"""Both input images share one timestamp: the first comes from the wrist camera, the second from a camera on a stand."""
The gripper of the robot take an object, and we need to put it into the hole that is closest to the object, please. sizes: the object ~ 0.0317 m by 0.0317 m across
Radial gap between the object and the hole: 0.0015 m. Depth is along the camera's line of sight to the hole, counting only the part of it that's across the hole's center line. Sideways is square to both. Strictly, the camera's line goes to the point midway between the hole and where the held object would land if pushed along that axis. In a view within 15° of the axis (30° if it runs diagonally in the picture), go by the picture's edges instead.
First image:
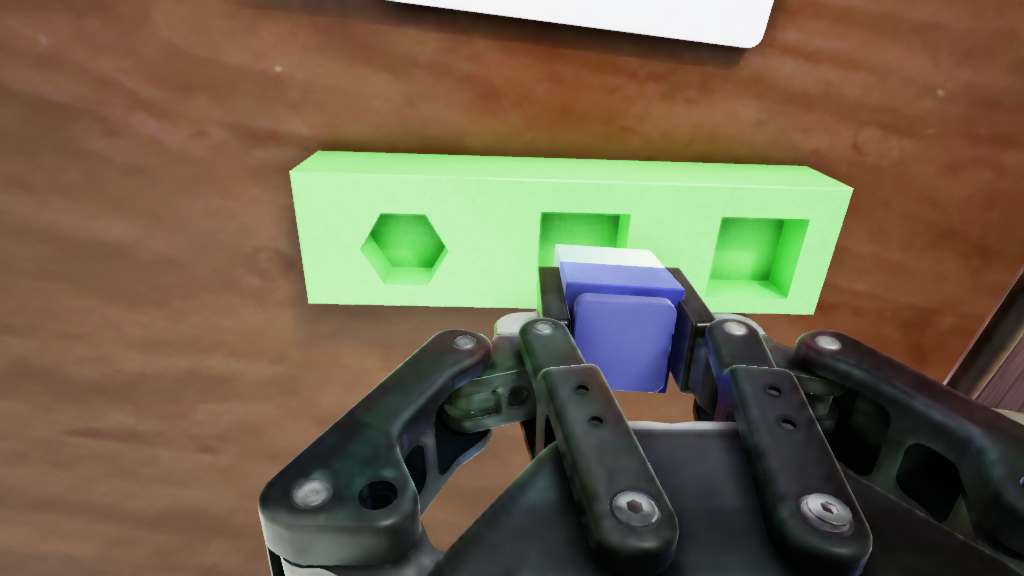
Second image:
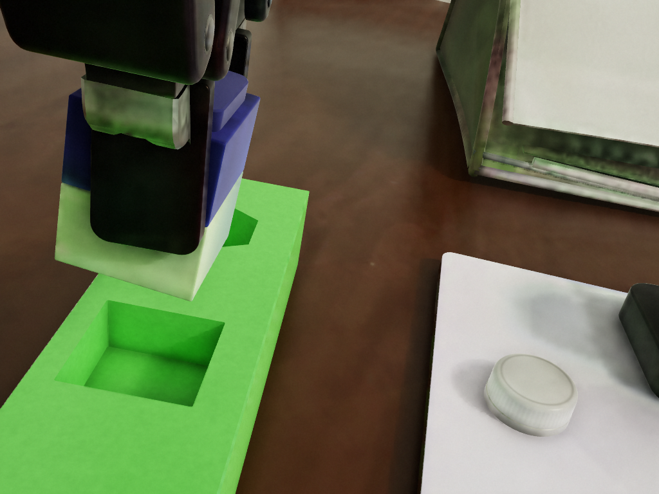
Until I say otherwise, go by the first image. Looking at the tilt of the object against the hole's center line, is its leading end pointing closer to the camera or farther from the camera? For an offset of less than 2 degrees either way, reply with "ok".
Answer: Farther
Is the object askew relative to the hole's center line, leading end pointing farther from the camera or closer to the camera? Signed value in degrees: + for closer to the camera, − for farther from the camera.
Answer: -6.4
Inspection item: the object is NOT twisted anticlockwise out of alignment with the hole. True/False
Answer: True
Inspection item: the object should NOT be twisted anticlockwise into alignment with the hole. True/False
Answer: False
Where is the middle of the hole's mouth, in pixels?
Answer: (581, 254)
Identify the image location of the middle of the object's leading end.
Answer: (596, 291)
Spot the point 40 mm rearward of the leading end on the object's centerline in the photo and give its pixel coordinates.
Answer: (619, 341)
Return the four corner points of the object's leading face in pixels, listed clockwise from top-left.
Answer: (555, 243), (649, 249), (636, 336), (546, 330)
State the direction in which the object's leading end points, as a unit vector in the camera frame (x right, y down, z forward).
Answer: [0.00, -0.34, 0.94]
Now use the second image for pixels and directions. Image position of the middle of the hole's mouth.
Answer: (146, 349)
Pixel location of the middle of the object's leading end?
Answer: (148, 247)
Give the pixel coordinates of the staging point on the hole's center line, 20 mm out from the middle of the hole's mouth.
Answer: (147, 287)
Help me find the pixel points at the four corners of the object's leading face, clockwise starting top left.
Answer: (111, 200), (228, 236), (191, 302), (53, 260)
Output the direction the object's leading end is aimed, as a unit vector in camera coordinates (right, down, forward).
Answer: [-0.27, 0.83, 0.49]
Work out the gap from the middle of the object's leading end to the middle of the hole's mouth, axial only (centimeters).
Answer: 3.3 cm
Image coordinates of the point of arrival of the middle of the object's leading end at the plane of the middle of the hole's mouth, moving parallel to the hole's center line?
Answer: (145, 350)
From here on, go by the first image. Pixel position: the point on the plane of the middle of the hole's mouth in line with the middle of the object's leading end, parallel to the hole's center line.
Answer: (583, 254)
